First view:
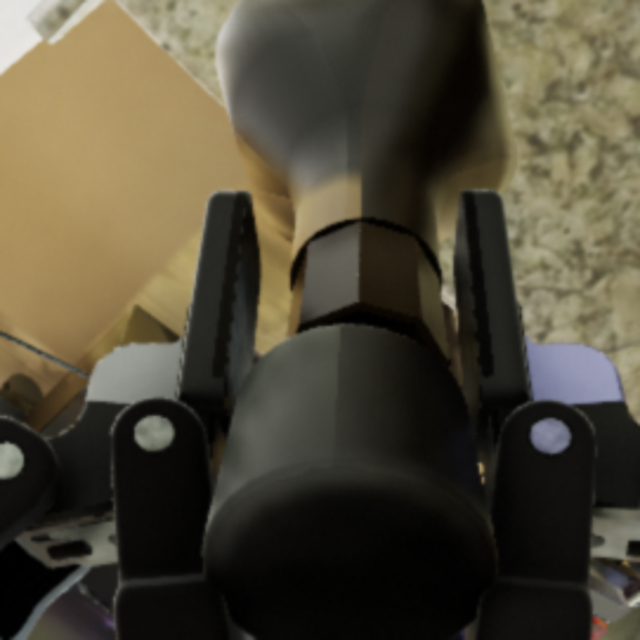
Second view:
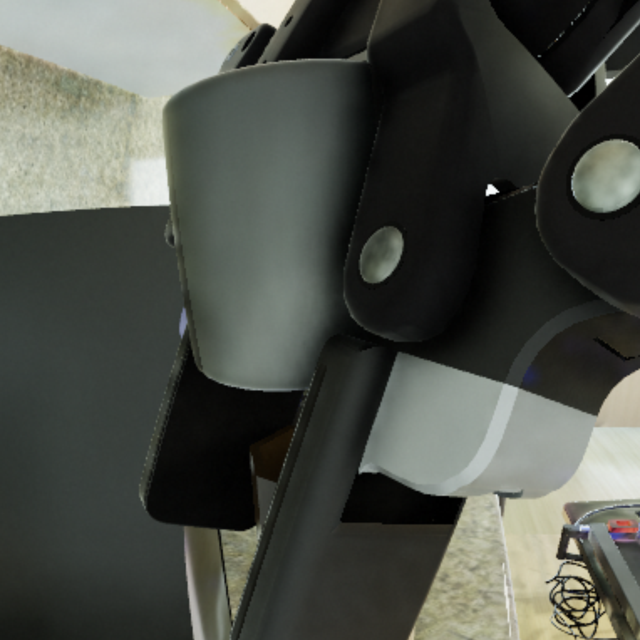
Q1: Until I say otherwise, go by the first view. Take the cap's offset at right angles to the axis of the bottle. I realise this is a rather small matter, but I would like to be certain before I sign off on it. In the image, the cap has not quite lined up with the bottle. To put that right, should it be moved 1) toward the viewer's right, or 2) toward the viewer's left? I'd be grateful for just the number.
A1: 1
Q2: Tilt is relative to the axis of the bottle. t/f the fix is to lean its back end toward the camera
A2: false
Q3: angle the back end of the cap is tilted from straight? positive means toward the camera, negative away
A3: +8°
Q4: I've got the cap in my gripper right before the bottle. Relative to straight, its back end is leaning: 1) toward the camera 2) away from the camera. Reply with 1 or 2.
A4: 1
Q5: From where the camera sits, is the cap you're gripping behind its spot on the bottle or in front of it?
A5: In front
